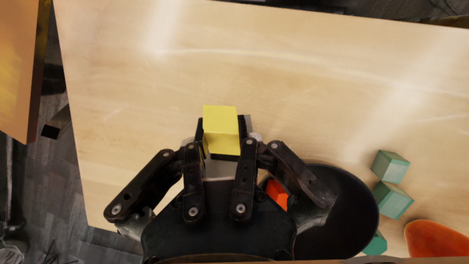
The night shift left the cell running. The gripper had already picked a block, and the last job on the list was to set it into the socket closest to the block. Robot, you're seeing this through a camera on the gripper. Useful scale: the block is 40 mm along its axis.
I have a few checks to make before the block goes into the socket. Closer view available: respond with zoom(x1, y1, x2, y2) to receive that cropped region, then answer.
zoom(160, 90, 260, 190)
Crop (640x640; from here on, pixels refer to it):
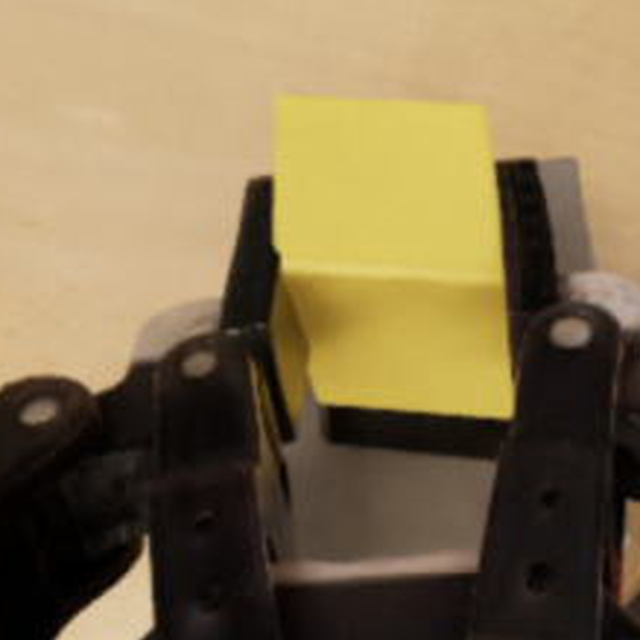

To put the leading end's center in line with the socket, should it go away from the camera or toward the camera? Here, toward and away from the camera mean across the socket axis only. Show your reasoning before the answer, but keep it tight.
Leading end at x=409, y=328, socket at x=417, y=354
Gap along the axis ≈ 4.2 mm
Pushed straight in, it lands at x=411, y=337
Its miss has a component of 18.5 px away from the camera
Scale that way ≈ 5.44 px/mm
Offset = 18.5 / 5.44 = 3.4 mm
Final answer: toward

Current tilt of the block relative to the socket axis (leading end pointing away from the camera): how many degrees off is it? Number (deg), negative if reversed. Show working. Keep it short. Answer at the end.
Leading end at x=409, y=328
30 mm back along its center line: x=391, y=221
If it were straight, that would be at x=398, y=253
The difference has a component of 34.4 px away from the camera
At about 6.06 px/mm, that's 34.4 / 6.06 = 5.7 mm
Its tail end leans asin(5.7 / 30) = 11° that way, so its leading end points toward the camera
Final answer: -11

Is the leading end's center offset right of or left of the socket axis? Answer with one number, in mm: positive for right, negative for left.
-0.5
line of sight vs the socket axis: 20 degrees
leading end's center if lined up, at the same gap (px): x=415, y=346
